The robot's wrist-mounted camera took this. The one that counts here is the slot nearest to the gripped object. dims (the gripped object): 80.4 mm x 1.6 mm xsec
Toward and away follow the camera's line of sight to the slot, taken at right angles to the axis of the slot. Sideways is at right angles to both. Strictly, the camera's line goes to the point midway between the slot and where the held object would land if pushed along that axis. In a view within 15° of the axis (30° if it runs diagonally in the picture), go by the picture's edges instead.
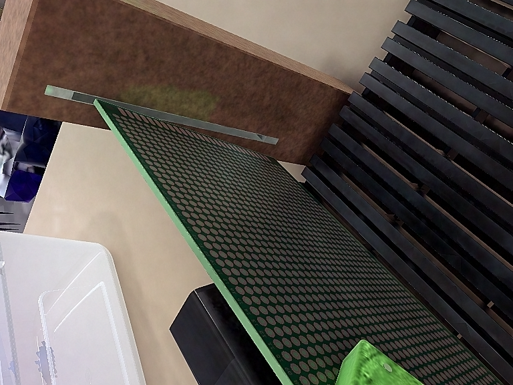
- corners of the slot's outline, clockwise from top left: [74, 91], [266, 136], [263, 141], [71, 99]
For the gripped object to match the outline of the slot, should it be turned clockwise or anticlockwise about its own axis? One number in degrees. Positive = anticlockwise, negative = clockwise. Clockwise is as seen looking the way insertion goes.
6
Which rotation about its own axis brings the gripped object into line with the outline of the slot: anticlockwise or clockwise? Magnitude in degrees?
anticlockwise, 6°
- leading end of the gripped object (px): [200, 135]
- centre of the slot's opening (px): [186, 121]
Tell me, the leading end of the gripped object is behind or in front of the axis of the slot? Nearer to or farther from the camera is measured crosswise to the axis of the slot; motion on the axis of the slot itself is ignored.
behind
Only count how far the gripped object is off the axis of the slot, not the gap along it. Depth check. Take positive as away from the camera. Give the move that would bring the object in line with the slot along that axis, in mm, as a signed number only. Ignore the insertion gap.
-1.6
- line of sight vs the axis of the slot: 41°
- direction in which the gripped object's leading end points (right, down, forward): [-0.54, -0.60, 0.59]
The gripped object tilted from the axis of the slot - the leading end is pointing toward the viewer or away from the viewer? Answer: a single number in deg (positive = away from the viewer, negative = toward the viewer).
0
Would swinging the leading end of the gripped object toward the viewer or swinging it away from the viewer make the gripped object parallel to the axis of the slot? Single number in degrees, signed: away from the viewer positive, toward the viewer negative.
0
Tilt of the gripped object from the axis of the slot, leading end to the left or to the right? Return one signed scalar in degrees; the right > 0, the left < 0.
-1
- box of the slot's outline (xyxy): [71, 91, 266, 141]
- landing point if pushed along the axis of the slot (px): [189, 122]
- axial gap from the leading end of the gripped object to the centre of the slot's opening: 8.6 mm
